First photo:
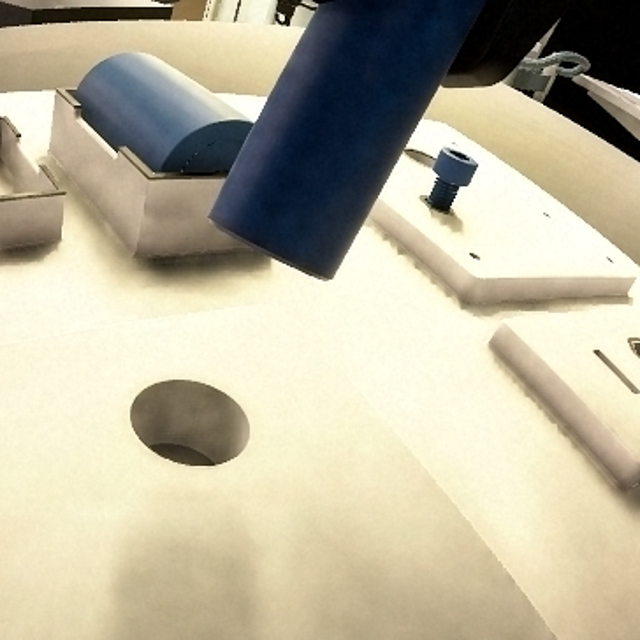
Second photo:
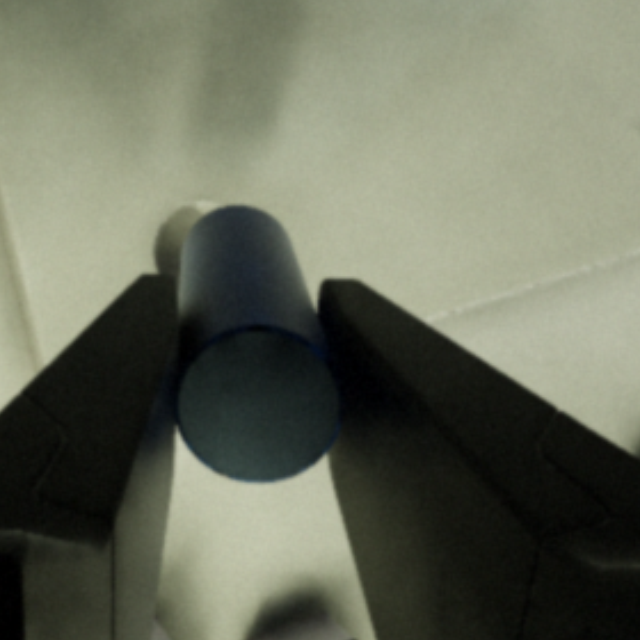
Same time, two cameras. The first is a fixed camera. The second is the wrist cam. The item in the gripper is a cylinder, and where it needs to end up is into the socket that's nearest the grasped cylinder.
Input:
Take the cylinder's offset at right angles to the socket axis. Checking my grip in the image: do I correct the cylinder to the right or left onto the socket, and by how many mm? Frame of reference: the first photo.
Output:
Left, 3.3 mm

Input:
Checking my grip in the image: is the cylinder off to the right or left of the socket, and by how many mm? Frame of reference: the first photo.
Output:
Right, 3.3 mm

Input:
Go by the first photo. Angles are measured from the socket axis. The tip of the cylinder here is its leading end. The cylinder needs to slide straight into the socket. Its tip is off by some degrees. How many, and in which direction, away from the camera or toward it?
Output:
22 degrees, toward the camera.

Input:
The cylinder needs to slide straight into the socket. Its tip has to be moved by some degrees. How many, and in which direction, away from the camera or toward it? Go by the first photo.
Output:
22 degrees, away from the camera.

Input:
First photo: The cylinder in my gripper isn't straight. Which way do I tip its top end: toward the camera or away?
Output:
Toward the camera.

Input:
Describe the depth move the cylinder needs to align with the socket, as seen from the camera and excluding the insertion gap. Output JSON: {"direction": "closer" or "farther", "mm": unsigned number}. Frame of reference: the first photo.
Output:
{"direction": "closer", "mm": 2.3}

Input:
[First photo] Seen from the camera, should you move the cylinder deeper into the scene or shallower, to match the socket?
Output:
Shallower

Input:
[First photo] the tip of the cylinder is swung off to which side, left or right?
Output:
left
